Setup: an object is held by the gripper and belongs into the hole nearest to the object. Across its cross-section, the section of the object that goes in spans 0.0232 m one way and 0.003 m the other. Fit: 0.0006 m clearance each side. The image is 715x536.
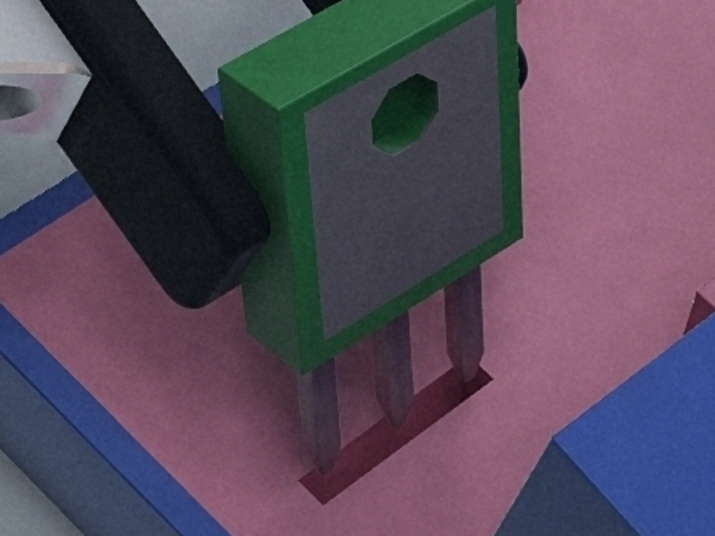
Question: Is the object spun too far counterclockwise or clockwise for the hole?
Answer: Clockwise
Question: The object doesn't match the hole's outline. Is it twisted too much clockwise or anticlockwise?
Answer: clockwise
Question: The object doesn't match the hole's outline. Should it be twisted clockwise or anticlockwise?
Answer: anticlockwise
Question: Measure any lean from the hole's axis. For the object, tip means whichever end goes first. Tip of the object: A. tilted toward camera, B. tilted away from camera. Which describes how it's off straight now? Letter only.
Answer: A
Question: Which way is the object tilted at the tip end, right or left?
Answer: Right
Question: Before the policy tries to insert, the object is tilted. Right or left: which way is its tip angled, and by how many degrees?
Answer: Right, 10 degrees
